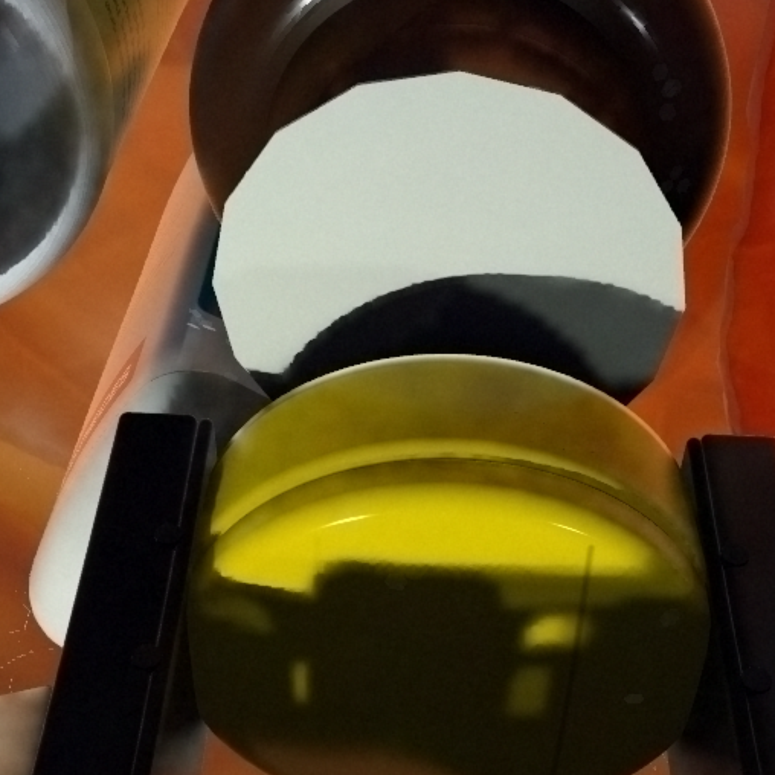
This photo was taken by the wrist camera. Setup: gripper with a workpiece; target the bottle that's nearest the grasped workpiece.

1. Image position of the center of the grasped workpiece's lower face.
(445,539)
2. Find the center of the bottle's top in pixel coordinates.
(447,296)
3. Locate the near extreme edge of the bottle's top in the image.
(458,71)
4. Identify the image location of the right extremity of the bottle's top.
(685,307)
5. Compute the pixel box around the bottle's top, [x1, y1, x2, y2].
[216, 71, 686, 473]
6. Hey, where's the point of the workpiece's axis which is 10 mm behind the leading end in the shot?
(444,637)
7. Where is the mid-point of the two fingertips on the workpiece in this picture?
(445,502)
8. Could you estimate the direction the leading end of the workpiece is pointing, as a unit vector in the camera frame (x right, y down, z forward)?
[0.03, -0.71, 0.71]
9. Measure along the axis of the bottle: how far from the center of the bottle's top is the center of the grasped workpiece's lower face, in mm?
9.0 mm
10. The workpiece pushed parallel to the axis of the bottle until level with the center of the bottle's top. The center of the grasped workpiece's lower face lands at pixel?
(448,468)
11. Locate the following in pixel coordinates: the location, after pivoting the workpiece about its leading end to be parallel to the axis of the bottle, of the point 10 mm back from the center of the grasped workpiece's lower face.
(441,630)
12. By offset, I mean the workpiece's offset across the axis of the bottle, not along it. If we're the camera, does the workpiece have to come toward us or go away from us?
toward us
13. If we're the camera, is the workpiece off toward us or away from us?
away from us
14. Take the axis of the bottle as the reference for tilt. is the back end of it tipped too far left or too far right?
right
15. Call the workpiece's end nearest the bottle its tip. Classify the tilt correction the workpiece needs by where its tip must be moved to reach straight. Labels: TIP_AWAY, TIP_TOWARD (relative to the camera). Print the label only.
TIP_AWAY
